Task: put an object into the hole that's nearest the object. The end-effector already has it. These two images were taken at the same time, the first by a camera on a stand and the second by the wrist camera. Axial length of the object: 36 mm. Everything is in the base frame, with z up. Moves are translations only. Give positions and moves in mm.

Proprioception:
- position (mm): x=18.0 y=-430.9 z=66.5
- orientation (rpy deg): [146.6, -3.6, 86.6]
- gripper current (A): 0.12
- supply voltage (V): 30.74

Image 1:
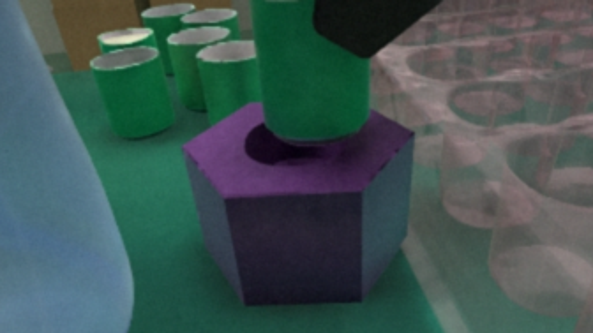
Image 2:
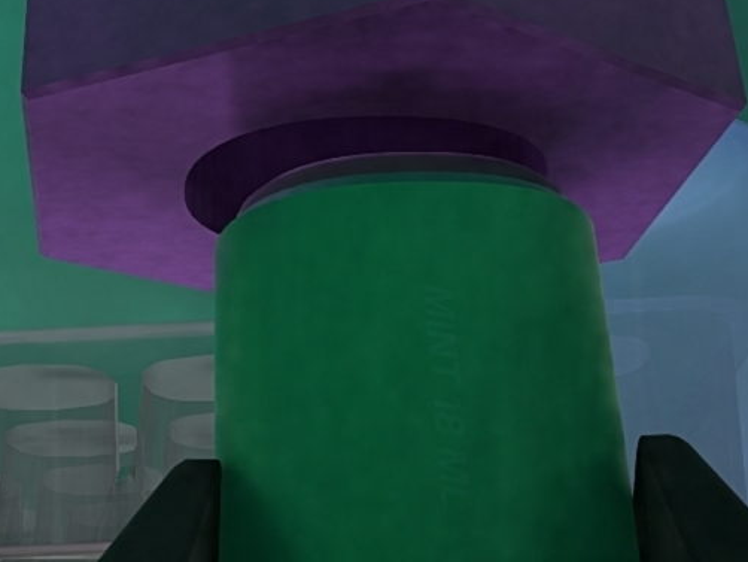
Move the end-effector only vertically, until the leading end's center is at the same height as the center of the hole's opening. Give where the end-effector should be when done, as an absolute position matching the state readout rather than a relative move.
x=18.0 y=-430.9 z=62.9
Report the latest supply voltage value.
30.74 V
